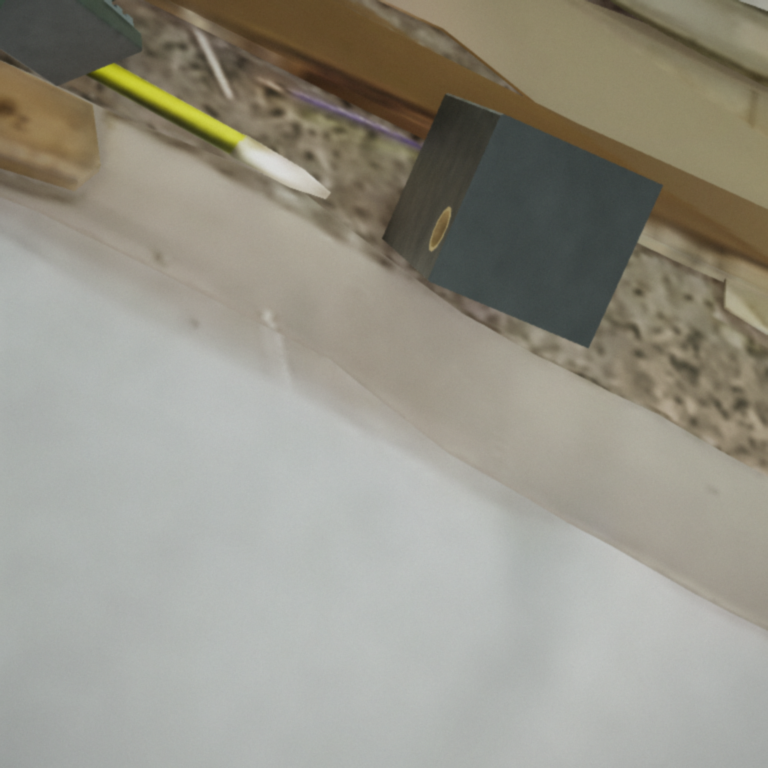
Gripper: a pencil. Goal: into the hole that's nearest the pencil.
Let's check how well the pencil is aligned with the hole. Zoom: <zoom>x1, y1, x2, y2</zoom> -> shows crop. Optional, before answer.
<zoom>190, 90, 570, 470</zoom>
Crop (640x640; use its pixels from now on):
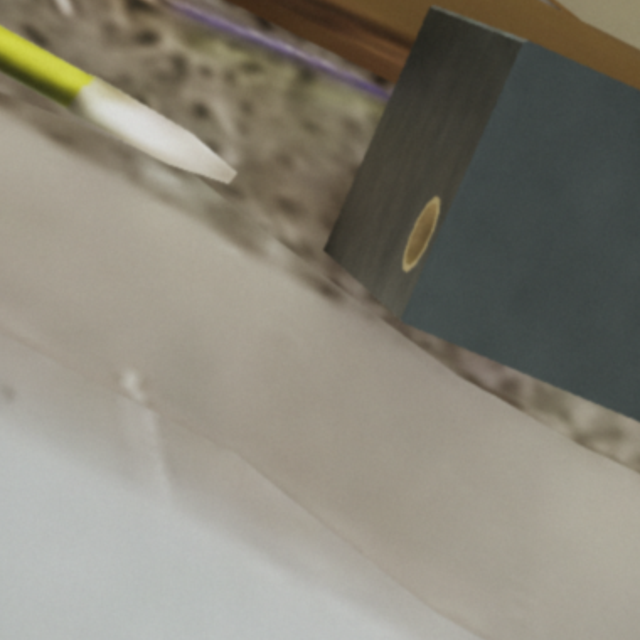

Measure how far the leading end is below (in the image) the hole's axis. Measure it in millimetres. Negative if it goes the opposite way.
3.1

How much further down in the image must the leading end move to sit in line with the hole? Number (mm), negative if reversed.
-3.1

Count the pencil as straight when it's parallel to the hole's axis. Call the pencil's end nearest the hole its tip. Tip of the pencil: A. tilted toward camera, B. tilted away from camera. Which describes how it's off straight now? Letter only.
A

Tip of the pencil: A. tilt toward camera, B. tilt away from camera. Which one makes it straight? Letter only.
B

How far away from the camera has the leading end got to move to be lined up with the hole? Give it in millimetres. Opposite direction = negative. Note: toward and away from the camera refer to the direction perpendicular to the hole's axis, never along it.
-3.8

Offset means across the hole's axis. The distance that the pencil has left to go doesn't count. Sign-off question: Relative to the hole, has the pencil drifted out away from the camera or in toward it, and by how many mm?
Out away from the camera, 3.8 mm

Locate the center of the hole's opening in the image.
[421, 234]

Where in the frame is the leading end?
[233, 178]

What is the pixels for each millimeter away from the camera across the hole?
1.7

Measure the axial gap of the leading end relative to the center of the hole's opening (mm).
26.8 mm

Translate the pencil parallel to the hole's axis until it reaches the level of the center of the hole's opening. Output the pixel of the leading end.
[406, 252]
